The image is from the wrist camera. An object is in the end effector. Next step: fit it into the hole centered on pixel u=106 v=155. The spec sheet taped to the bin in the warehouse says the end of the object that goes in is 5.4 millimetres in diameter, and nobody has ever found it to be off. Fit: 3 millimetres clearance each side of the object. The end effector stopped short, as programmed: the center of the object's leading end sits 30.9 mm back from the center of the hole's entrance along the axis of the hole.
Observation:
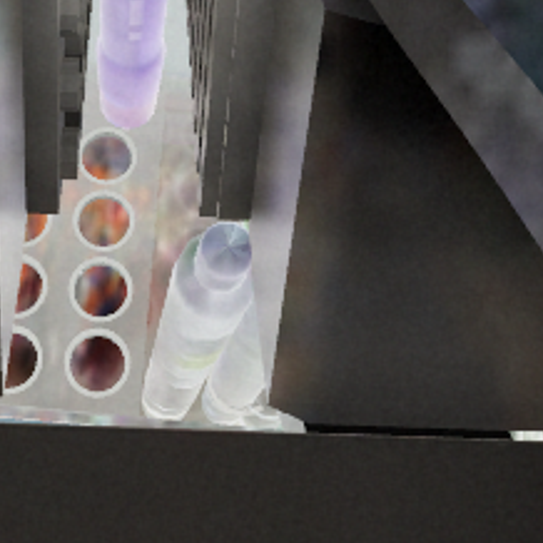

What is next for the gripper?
Tilt the object's rear end 4 degrees further from the camera, pivoting on its lower end. Move the object 4.1 mm to the left and 4.8 mm further from the camera. Then push it straight in.
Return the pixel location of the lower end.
(126, 126)
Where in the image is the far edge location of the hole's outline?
(107, 131)
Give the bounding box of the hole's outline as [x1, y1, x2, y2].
[81, 131, 132, 180]
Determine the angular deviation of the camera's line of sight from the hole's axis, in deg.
19 degrees
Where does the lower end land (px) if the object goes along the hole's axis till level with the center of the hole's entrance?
(124, 176)
